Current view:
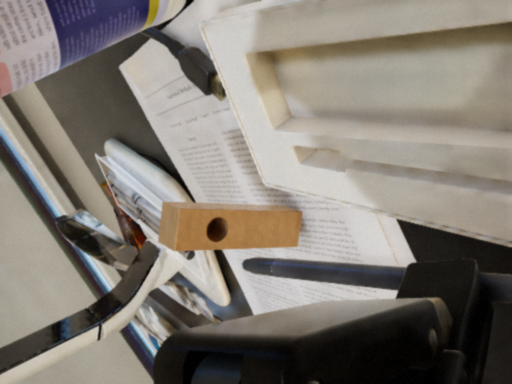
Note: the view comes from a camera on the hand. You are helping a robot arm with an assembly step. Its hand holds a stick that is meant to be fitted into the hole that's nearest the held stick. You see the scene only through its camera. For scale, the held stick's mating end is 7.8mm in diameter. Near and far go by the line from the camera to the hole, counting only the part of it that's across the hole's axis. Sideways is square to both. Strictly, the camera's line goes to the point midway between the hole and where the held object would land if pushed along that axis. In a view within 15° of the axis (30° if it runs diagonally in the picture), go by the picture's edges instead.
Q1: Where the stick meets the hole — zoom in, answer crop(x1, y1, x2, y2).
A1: crop(170, 180, 290, 300)
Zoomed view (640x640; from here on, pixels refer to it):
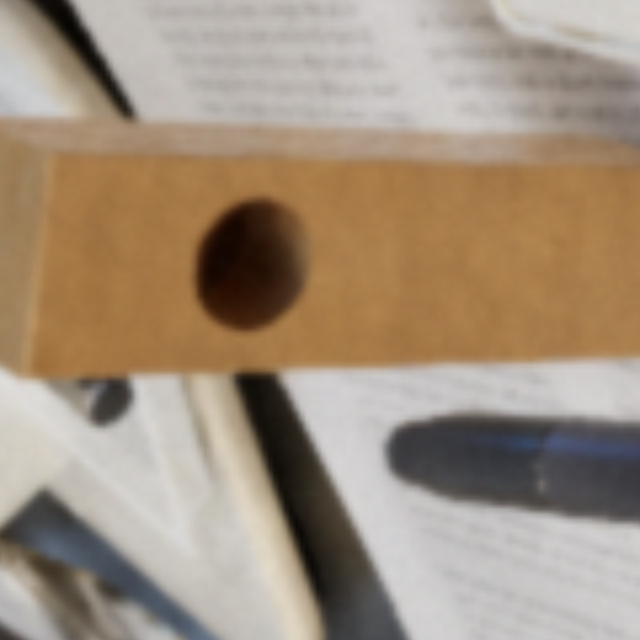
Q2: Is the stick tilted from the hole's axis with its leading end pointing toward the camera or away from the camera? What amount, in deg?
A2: 0 degrees
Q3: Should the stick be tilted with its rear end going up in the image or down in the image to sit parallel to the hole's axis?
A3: down
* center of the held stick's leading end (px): [399, 450]
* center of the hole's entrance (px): [254, 265]
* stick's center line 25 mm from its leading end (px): [601, 469]
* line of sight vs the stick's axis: 42 degrees
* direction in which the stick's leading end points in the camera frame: [-0.68, 0.05, 0.73]
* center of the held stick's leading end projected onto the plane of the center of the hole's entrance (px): [226, 363]
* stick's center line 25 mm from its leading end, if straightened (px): [574, 539]
